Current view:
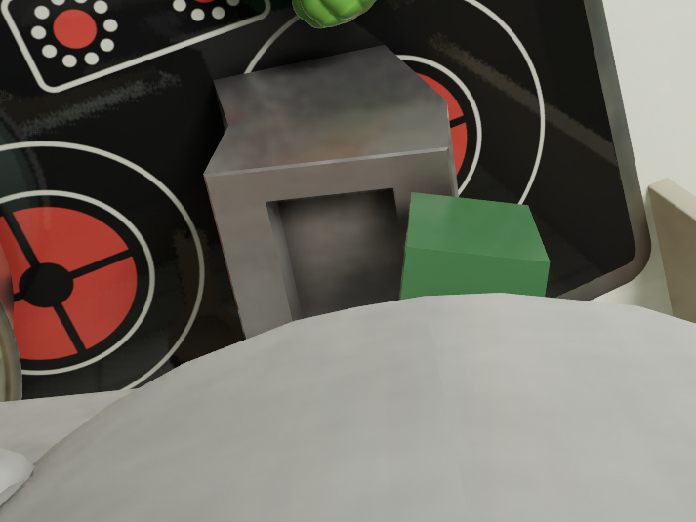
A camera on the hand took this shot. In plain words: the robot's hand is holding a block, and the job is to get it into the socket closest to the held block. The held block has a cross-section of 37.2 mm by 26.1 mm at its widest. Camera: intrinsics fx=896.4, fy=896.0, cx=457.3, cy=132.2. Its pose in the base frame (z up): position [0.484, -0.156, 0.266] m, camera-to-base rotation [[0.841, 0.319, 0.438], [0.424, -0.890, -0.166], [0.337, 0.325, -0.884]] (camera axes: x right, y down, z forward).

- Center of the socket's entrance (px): (343, 269)
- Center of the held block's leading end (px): (459, 277)
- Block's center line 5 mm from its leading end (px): (460, 285)
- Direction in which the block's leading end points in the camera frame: [-0.03, -0.20, 0.98]
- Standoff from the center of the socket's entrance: 10.4 mm
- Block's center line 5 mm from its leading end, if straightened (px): (460, 290)
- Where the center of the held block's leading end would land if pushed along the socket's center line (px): (458, 253)
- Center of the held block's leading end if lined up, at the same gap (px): (339, 294)
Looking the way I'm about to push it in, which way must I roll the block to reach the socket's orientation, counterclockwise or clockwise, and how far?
Counterclockwise, 14°.
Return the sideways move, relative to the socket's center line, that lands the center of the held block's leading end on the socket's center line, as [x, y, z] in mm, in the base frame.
[-21.2, -15.3, -8.8]
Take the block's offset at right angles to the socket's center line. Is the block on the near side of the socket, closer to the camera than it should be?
Yes
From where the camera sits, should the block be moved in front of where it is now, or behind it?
behind
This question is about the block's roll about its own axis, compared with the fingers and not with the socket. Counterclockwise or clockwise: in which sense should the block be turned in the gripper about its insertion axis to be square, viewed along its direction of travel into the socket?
Counterclockwise
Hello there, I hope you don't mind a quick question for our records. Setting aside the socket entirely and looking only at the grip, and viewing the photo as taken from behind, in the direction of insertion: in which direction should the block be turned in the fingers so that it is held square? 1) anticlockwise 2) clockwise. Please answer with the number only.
1
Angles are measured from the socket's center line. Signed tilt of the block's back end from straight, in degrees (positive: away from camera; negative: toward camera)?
-13°
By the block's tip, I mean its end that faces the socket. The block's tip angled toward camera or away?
away
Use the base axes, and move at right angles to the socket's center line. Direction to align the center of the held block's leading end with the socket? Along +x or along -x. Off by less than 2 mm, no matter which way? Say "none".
-x
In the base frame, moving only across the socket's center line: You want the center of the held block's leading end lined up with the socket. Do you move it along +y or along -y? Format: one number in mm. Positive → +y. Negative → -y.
-15.3
